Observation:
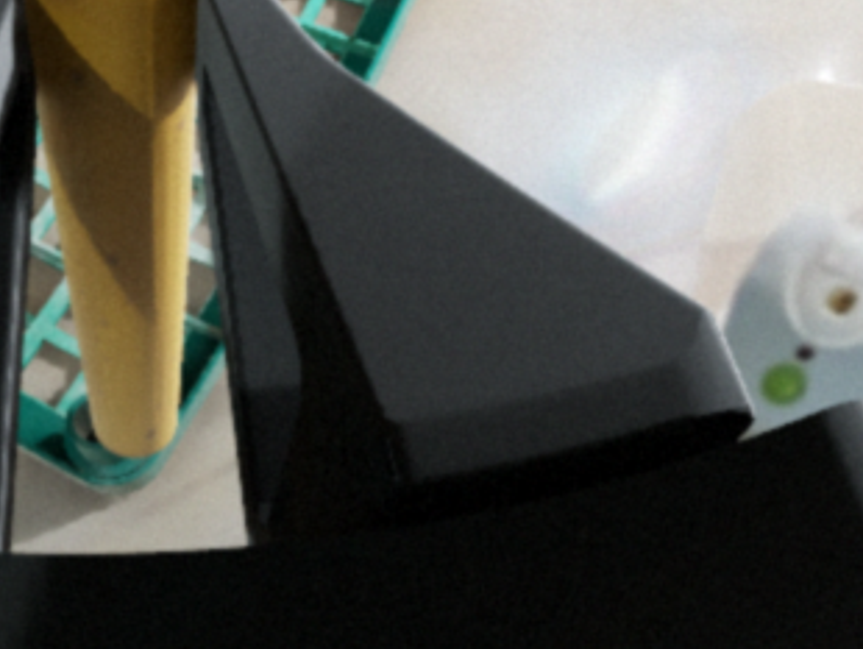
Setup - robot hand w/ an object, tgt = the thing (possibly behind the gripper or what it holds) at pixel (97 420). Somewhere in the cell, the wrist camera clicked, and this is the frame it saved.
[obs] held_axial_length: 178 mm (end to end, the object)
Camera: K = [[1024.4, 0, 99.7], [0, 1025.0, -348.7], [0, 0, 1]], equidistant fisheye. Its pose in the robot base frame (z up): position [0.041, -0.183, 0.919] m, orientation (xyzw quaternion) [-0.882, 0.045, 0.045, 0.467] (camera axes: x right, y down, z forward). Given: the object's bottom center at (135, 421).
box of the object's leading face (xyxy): [93, 385, 176, 458]
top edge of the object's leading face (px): (134, 384)
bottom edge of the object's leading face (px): (135, 458)
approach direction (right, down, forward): [0.12, 0.82, 0.56]
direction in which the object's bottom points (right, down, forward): [0.04, 0.86, 0.51]
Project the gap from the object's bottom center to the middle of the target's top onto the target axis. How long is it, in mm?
Unclear from nearly end-on: roughly 0 to 15 mm. A side view would settle it.
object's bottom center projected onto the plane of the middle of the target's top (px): (136, 424)
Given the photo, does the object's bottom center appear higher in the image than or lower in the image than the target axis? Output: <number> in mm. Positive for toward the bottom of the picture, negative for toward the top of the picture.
1.6
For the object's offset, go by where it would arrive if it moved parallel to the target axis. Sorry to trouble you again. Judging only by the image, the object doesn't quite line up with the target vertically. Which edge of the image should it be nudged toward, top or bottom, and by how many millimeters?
Top, 1.6 mm
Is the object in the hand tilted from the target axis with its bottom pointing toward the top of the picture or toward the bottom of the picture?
down
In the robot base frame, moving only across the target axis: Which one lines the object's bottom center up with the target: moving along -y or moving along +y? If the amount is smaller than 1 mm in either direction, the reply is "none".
+y
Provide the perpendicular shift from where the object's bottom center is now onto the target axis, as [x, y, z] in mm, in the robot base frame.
[-9.3, 1.9, 0.0]
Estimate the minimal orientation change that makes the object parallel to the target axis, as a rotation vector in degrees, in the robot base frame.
[3, -5, 0]
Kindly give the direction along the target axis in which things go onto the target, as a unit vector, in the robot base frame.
[0.00, 0.00, -1.00]
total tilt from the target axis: 6°
